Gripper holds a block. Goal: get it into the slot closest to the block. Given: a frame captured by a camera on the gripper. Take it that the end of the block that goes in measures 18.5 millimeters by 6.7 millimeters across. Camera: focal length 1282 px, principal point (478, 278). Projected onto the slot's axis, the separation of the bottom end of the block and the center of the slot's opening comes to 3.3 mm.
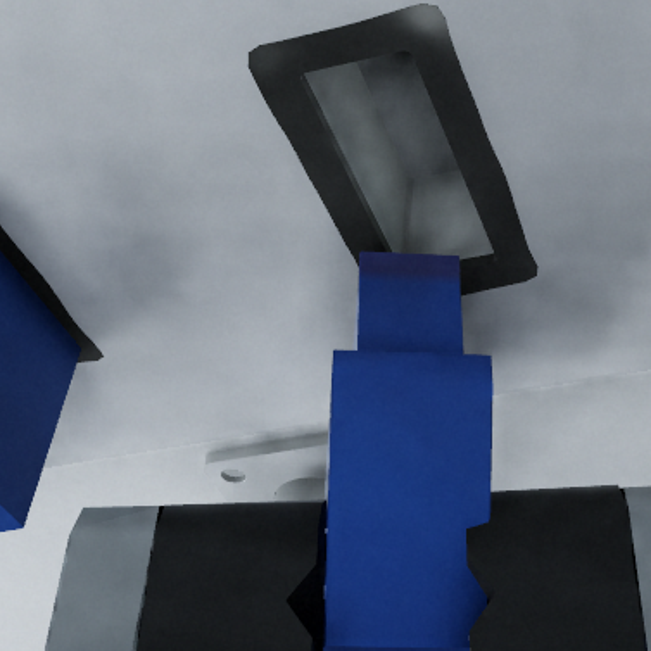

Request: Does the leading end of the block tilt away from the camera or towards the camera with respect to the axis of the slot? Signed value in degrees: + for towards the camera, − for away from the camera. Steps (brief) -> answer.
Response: If it were straight, the block would be seen about 50° from end-on
It's seen about 50° from end-on
Its tail end leans 50 - 50 = 0°
=> 0

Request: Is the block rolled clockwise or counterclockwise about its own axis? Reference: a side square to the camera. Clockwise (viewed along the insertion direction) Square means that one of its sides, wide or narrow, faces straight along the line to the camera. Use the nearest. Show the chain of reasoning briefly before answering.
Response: Across its leading end, its midline runs from (353, 338) to (445, 342)
Square to the camera, that would run from (353, 341) to (445, 340)
So it's rolled about 4° clockwise
=> Clockwise

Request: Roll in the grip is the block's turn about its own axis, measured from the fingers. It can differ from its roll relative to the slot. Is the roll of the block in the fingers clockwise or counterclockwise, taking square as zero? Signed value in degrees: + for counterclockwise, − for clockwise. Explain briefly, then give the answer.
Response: Across its leading end, its midline runs from (353, 338) to (445, 342)
Square in the fingers, that would run from (353, 342) to (445, 339)
So it's rolled about 8° clockwise
=> -8

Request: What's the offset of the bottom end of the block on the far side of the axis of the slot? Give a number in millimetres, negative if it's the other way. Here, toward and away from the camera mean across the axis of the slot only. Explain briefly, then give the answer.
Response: Leading end at (399, 340), slot at (404, 174)
Gap along the axis ≈ 3.3 mm
Pushed straight in, it lands at (402, 306)
Its miss has a component of 131.2 px away from the camera
Scale that way ≈ 9.93 px/mm
Offset = 131.2 / 9.93 = 13.2 mm
=> +13.2

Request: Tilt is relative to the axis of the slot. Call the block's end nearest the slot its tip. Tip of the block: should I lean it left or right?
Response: Right.

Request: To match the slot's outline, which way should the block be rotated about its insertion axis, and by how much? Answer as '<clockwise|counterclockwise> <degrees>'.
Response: counterclockwise 24

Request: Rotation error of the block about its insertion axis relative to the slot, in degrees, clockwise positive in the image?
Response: +24

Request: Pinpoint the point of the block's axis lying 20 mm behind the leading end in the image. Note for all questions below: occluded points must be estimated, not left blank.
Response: (400, 591)

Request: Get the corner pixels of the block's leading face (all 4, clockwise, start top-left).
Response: (360, 250), (459, 255), (433, 418), (347, 415)
